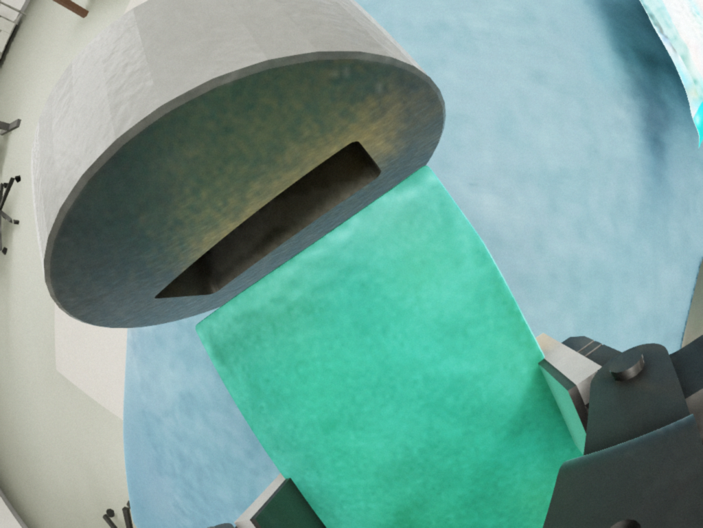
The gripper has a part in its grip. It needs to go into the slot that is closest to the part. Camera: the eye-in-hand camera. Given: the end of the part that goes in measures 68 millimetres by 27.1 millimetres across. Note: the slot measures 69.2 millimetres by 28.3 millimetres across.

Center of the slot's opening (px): (265, 234)
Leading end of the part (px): (314, 252)
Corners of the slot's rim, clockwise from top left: (152, 298), (357, 138), (383, 174), (213, 294)
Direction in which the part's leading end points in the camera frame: [-0.51, -0.85, 0.16]
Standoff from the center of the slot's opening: 12 mm
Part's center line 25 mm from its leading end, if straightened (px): (365, 341)
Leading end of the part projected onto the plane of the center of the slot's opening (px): (292, 211)

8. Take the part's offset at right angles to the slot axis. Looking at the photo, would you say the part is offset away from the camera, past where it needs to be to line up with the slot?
No

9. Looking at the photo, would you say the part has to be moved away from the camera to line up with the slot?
Yes

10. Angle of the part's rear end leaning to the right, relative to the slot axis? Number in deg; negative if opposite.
+1

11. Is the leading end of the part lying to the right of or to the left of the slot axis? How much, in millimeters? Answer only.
9 mm right

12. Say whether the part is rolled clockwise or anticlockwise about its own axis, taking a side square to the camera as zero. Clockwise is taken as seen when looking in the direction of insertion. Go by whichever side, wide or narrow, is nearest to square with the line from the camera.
Anticlockwise

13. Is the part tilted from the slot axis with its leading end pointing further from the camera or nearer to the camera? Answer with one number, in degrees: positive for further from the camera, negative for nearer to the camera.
-1

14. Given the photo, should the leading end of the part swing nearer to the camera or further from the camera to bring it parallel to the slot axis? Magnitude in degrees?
1 degree further

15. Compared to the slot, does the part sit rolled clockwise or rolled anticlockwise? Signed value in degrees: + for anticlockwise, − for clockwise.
-1
